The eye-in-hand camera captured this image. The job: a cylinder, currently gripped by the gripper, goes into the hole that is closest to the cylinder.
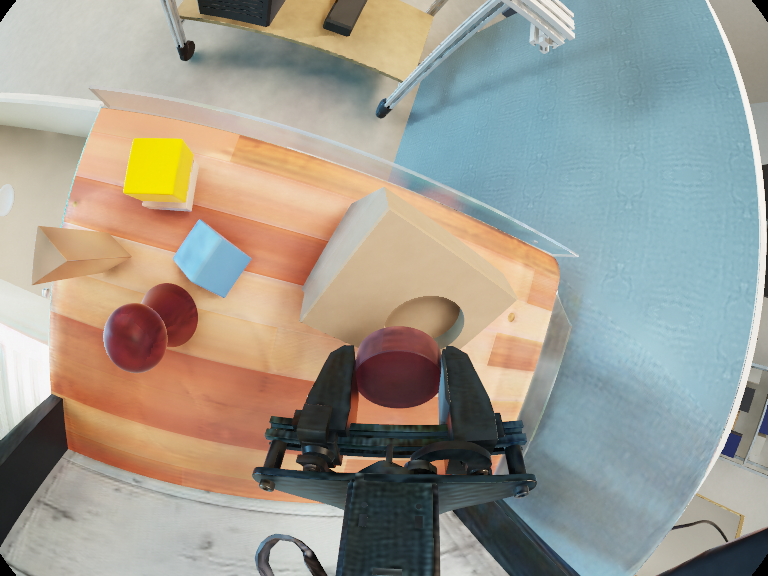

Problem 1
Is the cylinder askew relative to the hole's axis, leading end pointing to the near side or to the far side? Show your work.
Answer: Leading end at [399, 357]
10 mm back along its center line: [398, 372]
If it were straight, that would be at [401, 373]
The difference has a component of 1.5 px to the near side
At about 1.28 px/mm, that's 1.5 / 1.28 = 1.2 mm
Its tail end leans asin(1.2 / 10) = 7° that way, so its leading end points to the far side
Answer: Far side
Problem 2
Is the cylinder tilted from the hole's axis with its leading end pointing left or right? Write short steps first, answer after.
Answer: Leading end at [399, 357]
10 mm back along its center line: [398, 372]
If it were straight, that would be at [401, 373]
The difference has a component of 2.2 px left
At about 2.16 px/mm, that's 2.2 / 2.16 = 1.0 mm
Its tail end leans asin(1.0 / 10) = 6° that way, so its leading end points right
Answer: Right
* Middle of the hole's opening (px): [424, 327]
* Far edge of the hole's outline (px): [428, 353]
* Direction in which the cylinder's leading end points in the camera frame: [0.05, -0.53, 0.84]
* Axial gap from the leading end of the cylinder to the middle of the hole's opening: 16.8 mm
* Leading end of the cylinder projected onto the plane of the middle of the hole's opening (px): [395, 333]
